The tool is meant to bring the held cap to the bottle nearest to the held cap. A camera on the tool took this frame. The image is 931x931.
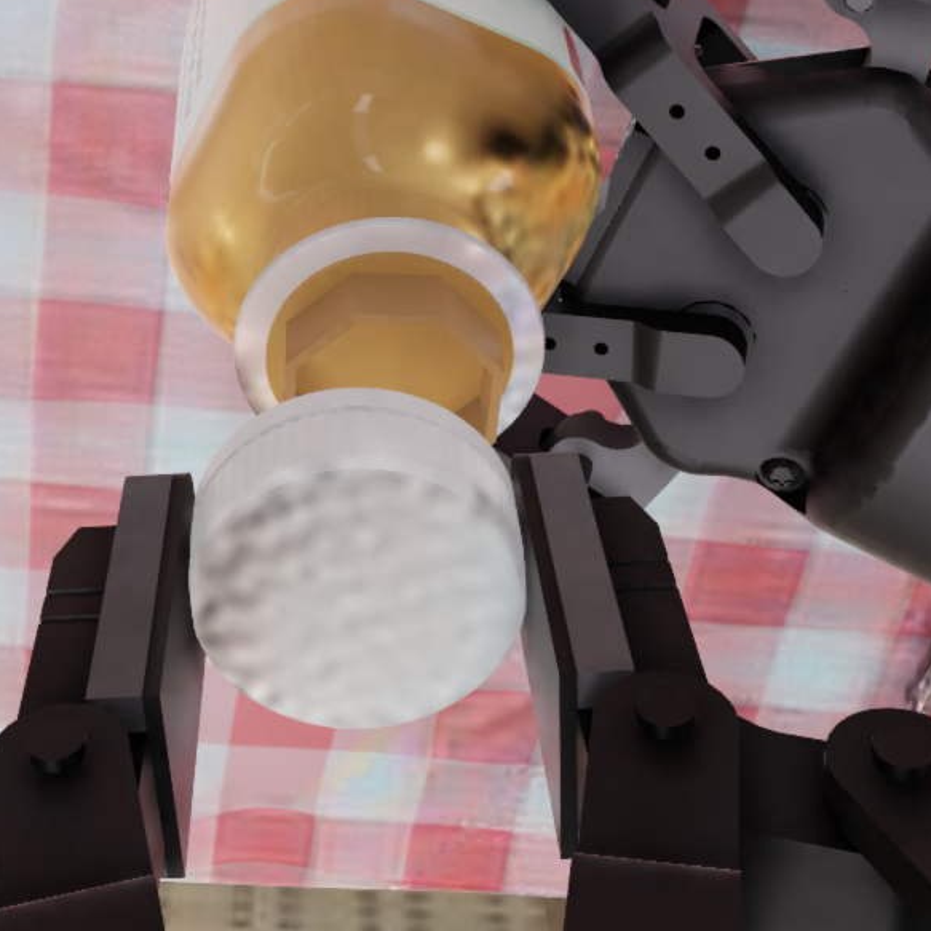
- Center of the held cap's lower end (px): (355, 525)
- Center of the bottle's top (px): (391, 404)
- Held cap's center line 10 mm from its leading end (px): (357, 582)
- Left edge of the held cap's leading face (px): (192, 532)
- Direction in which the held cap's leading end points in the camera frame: [-0.01, -0.44, 0.90]
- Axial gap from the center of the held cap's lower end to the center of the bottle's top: 36.1 mm
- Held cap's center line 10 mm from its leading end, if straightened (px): (356, 590)
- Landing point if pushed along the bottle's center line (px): (350, 332)
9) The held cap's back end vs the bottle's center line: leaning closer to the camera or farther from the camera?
Closer
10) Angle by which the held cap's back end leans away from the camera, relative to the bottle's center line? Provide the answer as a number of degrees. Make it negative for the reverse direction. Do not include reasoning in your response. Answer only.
-6
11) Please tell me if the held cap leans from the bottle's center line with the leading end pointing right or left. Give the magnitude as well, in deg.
Left, 1°
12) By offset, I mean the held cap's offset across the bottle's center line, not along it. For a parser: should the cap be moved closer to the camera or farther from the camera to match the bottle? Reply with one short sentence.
It should be moved farther from the camera.
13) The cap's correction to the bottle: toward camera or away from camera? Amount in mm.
Away from camera, 11.7 mm.
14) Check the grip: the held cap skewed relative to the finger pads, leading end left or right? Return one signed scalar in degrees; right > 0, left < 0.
0
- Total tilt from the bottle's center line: 6°
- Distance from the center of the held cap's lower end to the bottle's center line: 12.7 mm
